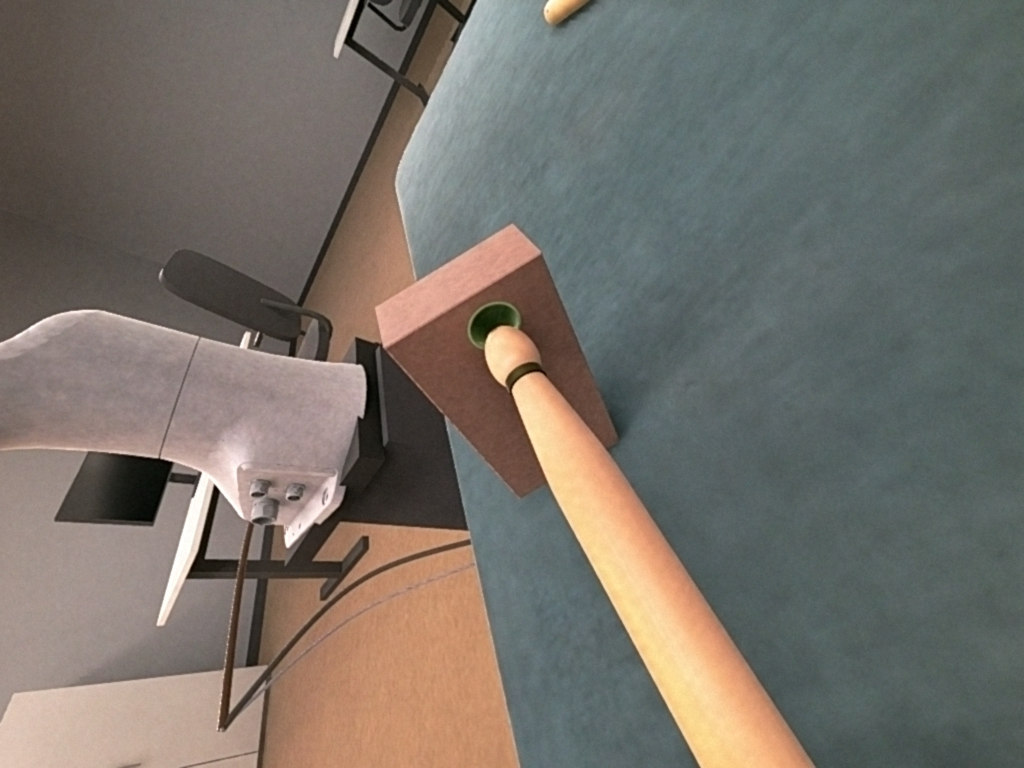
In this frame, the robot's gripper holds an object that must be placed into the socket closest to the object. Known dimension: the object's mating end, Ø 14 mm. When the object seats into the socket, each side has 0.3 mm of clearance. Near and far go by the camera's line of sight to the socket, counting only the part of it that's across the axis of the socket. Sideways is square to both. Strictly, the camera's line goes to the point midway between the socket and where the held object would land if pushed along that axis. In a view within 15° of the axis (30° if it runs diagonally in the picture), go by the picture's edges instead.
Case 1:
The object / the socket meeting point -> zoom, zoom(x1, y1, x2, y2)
zoom(430, 260, 640, 470)
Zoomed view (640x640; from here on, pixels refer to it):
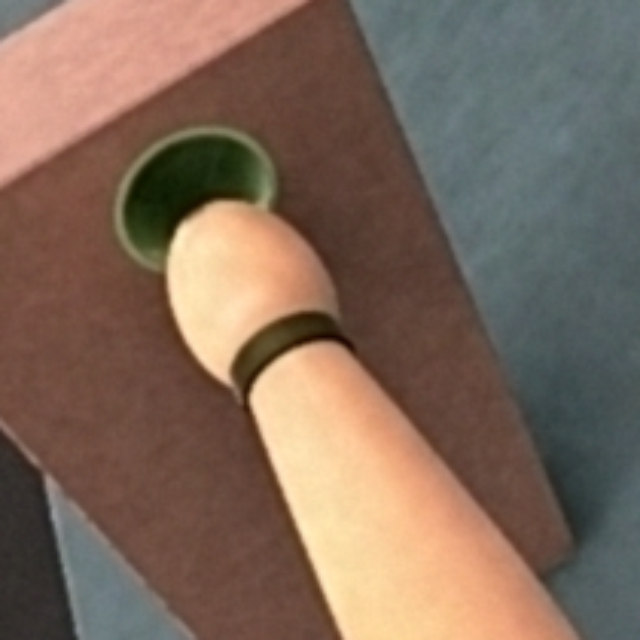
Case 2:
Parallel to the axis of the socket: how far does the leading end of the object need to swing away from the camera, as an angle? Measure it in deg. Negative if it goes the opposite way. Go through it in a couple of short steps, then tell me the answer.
If it were straight, the object would be seen about 37° from end-on
It's seen about 49° from end-on
Its back end leans 49 - 37 = 12° further from the camera, so its leading end points nearer to the camera
Answer: 12
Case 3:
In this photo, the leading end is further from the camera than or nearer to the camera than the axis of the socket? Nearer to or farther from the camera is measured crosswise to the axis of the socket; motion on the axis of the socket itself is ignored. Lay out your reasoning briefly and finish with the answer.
Leading end at (205, 220), socket at (197, 203)
Gap along the axis ≈ 0.6 mm
Pushed straight in, it lands at (203, 217)
Its miss has a component of 15.2 px further from the camera
Scale that way ≈ 8.58 px/mm
Offset = 15.2 / 8.58 = 1.8 mm
Answer: further
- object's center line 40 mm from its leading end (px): (406, 558)
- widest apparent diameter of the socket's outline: 155 px
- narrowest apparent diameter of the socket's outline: 126 px
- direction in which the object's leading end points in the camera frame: [-0.41, -0.72, 0.55]
